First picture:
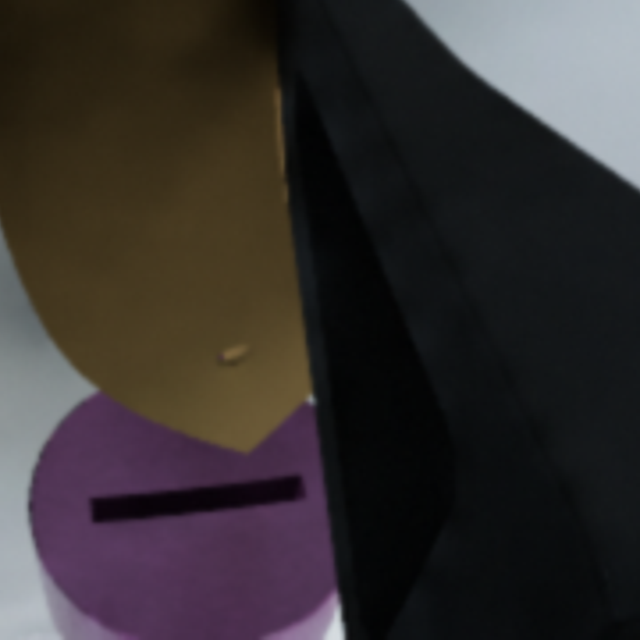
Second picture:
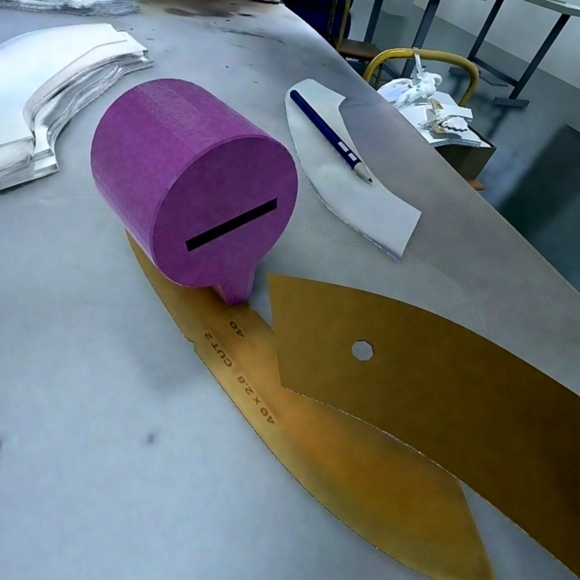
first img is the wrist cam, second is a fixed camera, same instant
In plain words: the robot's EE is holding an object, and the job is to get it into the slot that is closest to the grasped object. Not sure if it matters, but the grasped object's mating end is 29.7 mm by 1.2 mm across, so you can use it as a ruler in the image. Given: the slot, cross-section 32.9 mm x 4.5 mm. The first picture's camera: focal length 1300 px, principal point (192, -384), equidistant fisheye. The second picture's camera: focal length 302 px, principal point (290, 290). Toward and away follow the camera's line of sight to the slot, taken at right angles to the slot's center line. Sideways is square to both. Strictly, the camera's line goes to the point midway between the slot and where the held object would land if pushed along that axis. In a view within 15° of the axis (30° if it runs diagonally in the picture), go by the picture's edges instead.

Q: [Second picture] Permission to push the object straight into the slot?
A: Not yet. Turn the object 11 deg clockwise, as seen from its back end. Move the object 3.9 mm toward the top of the picture and 4.6 mm further from the camera. Then guide it straight in.
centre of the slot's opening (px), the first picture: (198, 500)
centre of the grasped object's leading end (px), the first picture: (245, 450)
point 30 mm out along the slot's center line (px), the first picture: (205, 419)
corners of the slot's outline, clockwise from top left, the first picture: (89, 498), (301, 474), (307, 498), (92, 523)
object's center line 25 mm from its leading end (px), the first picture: (254, 367)
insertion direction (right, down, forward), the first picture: [-0.03, 0.88, 0.47]
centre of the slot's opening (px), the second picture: (235, 223)
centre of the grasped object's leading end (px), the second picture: (266, 273)
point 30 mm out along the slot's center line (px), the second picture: (301, 286)
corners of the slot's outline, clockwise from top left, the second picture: (185, 241), (277, 197), (276, 208), (188, 252)
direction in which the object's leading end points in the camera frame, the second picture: [-0.66, -0.65, 0.37]
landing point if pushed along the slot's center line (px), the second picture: (218, 225)
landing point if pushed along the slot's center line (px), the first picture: (237, 507)
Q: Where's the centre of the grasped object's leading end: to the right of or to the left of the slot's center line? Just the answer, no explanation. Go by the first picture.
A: right
